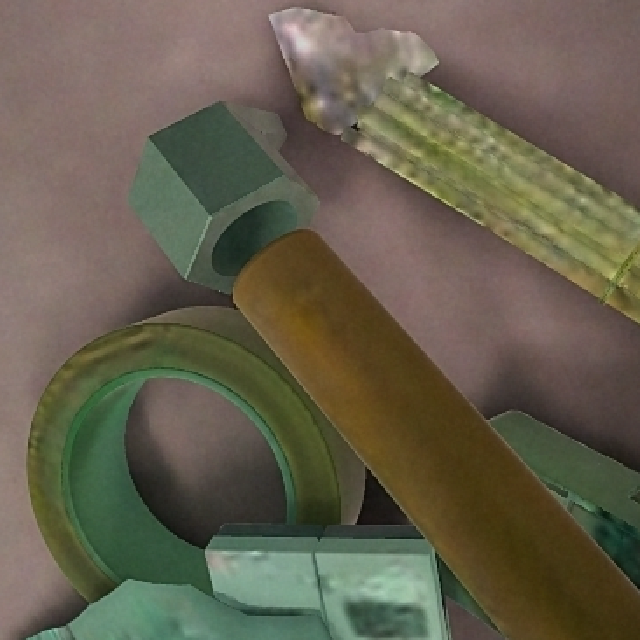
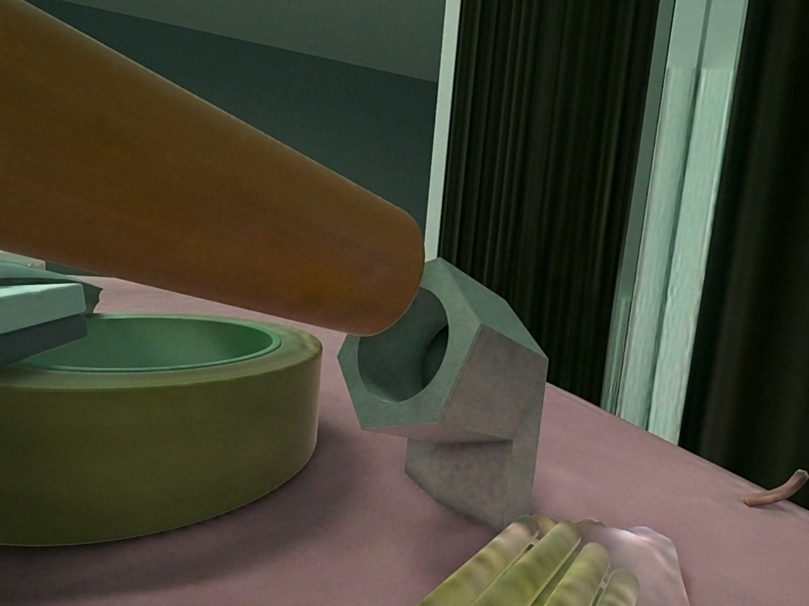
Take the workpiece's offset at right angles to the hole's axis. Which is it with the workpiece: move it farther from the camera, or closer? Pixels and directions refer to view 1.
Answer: Move it farther from the camera, 11.8 mm.
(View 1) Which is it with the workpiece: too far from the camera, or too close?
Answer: Too close to the camera, 11.8 mm.
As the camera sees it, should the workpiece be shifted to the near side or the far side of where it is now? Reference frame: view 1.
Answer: the far side
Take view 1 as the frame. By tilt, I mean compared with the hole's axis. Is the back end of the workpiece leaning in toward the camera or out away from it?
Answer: away
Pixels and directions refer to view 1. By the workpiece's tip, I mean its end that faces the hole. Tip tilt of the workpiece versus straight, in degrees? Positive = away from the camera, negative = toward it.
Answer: -5°
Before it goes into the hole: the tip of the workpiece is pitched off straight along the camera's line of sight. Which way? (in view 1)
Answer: Toward the lens
